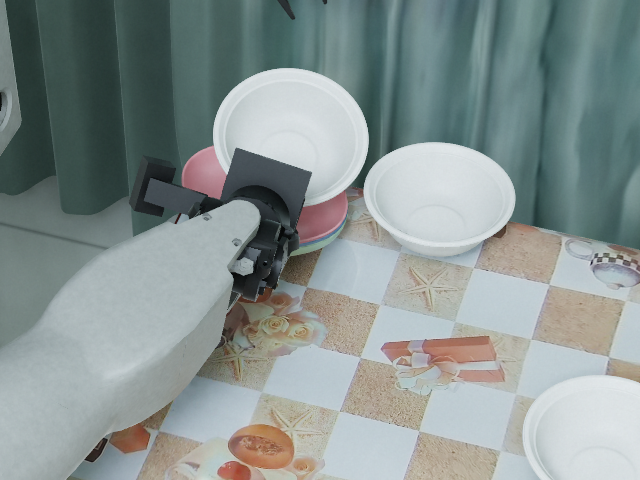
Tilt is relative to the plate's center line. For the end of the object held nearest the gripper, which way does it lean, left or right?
right

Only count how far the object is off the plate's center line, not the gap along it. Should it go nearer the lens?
Yes

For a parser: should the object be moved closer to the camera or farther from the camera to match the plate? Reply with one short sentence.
It should be moved closer to the camera.

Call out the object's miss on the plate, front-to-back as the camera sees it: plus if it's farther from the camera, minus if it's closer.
+11.0 mm

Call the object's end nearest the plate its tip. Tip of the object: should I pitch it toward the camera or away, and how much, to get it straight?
Toward, 21°

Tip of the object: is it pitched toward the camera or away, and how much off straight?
Away, 21°

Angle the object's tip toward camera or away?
toward

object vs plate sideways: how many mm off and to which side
20.8 mm, right
